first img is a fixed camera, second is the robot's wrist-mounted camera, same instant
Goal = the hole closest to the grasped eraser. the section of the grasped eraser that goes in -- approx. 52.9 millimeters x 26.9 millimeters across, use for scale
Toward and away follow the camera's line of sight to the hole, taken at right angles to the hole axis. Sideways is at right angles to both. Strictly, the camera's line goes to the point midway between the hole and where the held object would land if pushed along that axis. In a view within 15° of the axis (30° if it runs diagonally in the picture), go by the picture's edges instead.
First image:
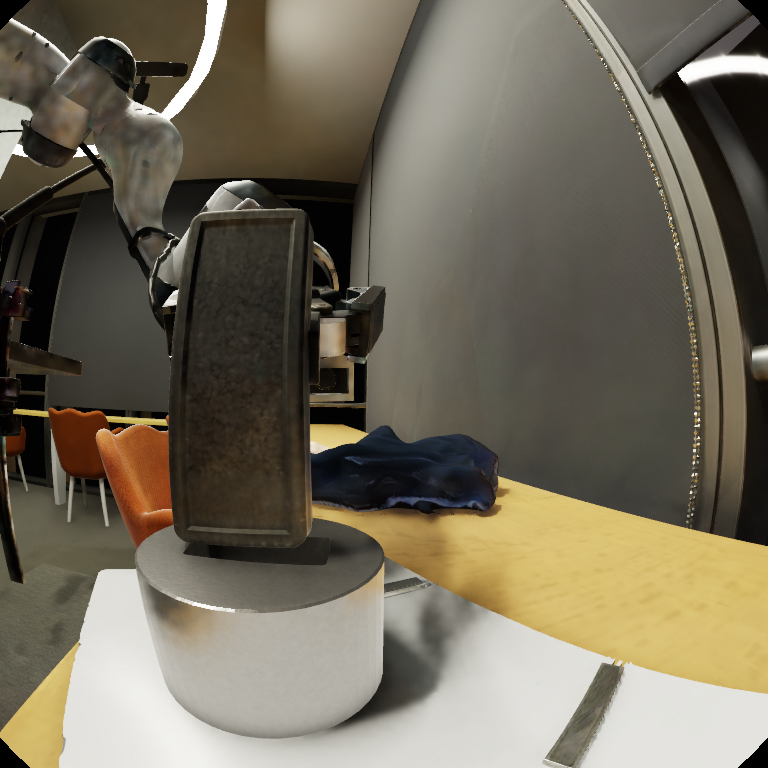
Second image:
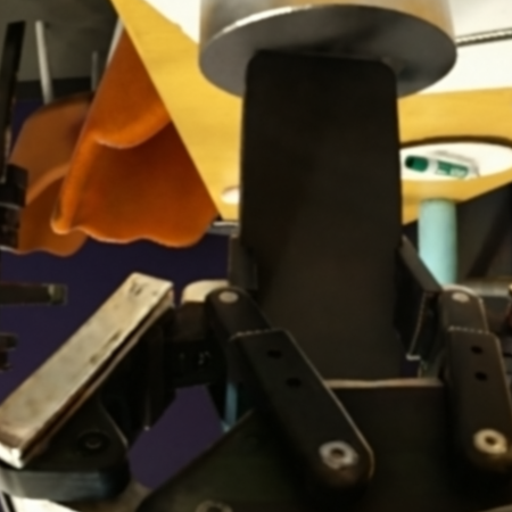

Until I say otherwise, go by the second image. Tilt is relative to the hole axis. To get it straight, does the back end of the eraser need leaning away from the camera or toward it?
Away from the camera
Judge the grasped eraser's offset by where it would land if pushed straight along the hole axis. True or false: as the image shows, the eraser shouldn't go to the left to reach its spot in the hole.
True
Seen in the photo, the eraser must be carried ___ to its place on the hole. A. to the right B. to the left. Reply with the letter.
A
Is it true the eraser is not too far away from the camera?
Yes
